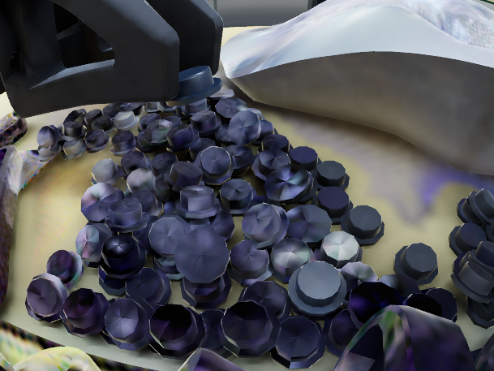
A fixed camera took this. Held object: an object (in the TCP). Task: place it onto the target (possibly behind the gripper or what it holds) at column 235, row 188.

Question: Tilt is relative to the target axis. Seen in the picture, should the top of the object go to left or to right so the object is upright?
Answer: right
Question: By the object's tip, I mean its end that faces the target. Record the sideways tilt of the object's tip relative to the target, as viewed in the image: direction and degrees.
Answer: Right, 8°
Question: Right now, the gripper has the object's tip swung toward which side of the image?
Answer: Right
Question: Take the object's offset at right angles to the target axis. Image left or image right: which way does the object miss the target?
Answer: Image left
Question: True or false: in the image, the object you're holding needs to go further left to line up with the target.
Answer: False
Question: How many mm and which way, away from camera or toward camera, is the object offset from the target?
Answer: 1.6 mm toward the camera.
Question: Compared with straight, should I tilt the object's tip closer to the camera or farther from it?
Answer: Farther from the camera.
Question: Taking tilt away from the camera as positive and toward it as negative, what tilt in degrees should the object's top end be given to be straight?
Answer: -10°
